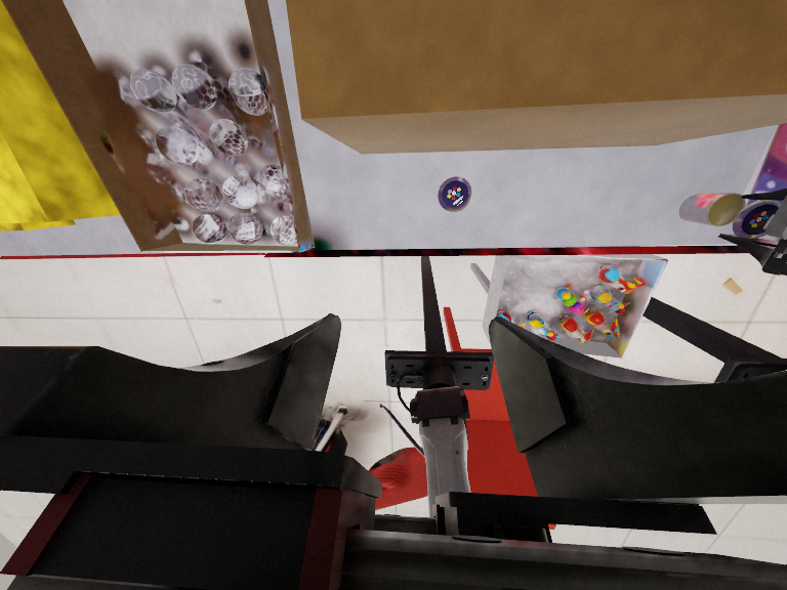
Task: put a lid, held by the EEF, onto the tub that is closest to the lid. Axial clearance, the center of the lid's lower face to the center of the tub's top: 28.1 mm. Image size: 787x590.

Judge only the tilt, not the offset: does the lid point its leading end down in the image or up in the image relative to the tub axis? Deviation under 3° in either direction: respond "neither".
neither
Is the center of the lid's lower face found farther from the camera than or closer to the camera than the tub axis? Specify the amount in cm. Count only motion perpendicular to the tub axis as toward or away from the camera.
Farther, 1.07 cm
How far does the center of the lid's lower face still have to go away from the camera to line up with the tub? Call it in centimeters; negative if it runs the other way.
-1.07
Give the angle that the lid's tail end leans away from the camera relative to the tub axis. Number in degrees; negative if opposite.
-2
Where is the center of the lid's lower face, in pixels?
[755, 219]
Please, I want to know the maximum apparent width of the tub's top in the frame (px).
28 px
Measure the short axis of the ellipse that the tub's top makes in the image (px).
18 px
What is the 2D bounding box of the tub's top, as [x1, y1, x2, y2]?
[713, 199, 738, 220]
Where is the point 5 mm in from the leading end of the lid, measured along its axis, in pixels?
[760, 220]
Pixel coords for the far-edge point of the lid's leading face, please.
[776, 221]
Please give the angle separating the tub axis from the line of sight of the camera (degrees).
46°
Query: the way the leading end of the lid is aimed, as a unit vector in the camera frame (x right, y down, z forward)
[0.12, -0.39, 0.91]
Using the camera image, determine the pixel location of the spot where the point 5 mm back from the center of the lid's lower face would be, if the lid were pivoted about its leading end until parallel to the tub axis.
[760, 220]
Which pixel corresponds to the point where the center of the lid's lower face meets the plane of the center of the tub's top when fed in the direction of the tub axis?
[730, 217]
